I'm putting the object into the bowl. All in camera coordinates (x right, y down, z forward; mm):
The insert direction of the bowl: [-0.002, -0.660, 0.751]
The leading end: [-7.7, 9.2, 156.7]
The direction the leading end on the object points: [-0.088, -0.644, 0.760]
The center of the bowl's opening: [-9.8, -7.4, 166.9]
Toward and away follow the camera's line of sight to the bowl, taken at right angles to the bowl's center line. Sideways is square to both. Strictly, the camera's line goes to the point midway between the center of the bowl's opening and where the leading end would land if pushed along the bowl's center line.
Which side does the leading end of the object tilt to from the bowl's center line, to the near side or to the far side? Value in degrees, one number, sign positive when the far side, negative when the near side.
1
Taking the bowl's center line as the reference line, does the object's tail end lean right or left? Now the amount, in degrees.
right, 5°
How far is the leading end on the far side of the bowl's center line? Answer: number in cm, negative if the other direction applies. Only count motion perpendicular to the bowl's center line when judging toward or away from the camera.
0.55
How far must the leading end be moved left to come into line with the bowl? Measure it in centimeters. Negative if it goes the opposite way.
0.25
